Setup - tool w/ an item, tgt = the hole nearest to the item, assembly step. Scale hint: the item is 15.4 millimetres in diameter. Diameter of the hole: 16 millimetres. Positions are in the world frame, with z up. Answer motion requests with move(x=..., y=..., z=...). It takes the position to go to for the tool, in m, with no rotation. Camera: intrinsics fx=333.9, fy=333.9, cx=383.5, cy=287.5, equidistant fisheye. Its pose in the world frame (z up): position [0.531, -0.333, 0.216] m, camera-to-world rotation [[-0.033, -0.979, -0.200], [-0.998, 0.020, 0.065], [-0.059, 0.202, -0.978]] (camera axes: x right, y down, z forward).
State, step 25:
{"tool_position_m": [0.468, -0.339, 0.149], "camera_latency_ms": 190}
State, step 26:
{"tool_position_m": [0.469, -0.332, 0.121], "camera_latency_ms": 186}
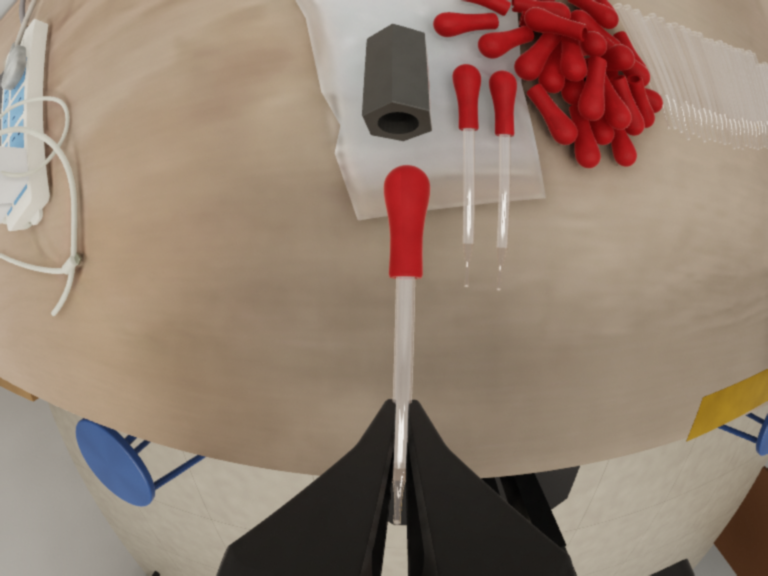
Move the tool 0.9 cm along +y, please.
move(x=0.469, y=-0.323, z=0.121)
